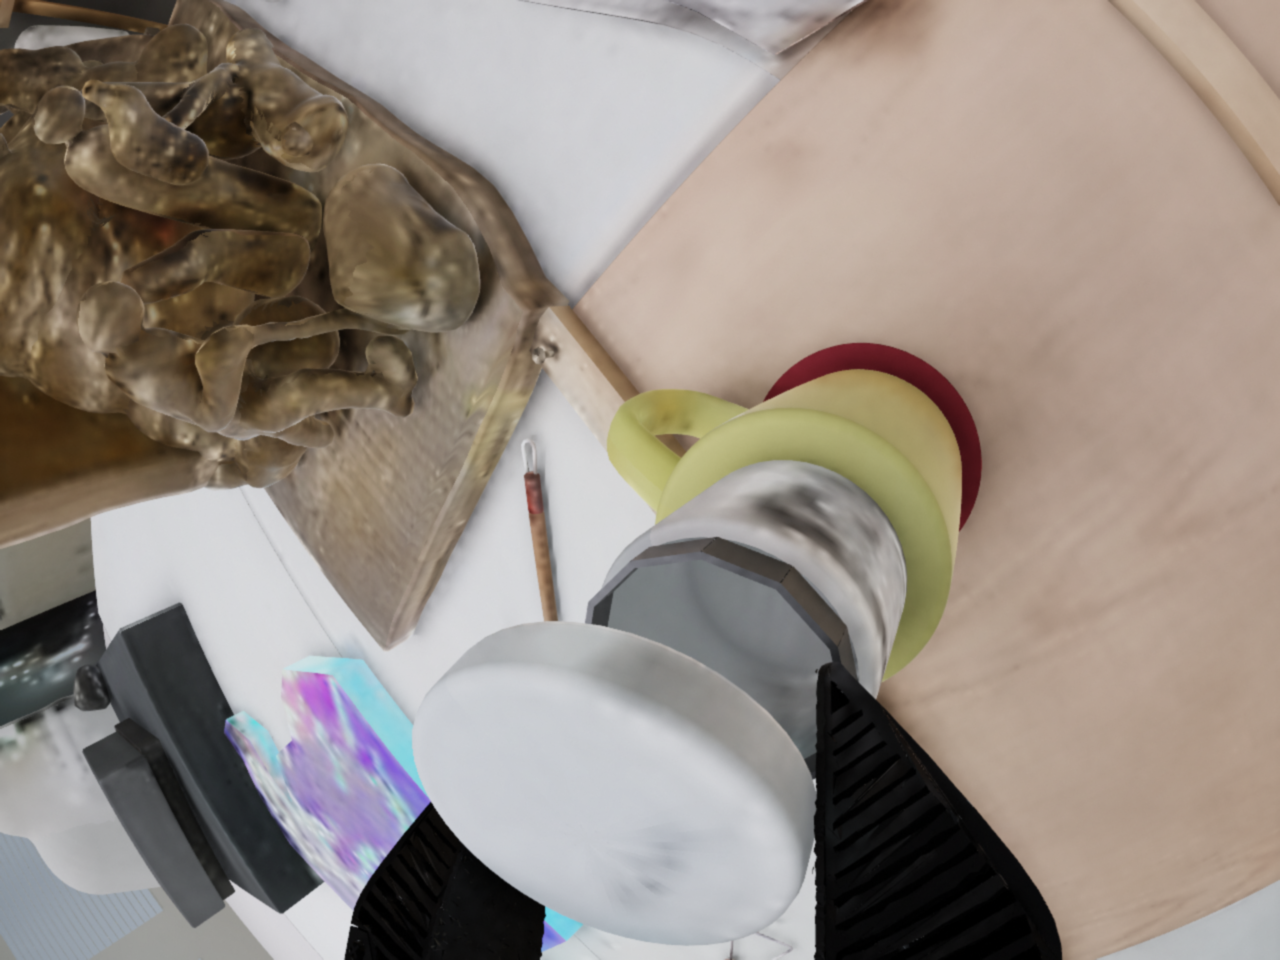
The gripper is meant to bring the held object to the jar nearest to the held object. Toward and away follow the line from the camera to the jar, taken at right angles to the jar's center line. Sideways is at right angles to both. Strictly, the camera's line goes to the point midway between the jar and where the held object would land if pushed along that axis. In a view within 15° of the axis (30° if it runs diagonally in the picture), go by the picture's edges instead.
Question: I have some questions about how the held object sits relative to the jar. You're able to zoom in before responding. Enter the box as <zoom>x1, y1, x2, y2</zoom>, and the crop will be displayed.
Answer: <zoom>370, 310, 1020, 960</zoom>
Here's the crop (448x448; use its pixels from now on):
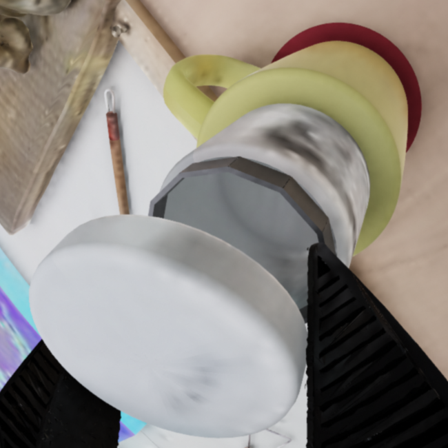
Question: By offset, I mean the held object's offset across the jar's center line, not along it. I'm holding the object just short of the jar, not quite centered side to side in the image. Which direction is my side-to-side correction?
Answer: Rightward.
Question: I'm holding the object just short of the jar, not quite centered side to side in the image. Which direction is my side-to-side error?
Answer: Leftward.
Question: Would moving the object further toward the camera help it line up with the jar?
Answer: Yes
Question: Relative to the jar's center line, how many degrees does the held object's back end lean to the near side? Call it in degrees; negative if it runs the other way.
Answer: -1
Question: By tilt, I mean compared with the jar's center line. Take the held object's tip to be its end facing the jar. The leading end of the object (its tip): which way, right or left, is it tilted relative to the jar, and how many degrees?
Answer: Left, 9°
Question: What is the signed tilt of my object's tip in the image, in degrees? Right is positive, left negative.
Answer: -9°
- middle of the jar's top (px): [230, 261]
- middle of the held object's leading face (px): [169, 328]
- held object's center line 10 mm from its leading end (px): [150, 362]
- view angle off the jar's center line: 41 degrees
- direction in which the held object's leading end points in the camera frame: [0.35, -0.36, 0.86]
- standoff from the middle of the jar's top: 27.3 mm
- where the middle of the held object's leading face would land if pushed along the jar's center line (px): [223, 263]
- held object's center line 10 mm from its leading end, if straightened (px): [144, 357]
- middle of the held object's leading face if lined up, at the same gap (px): [178, 327]
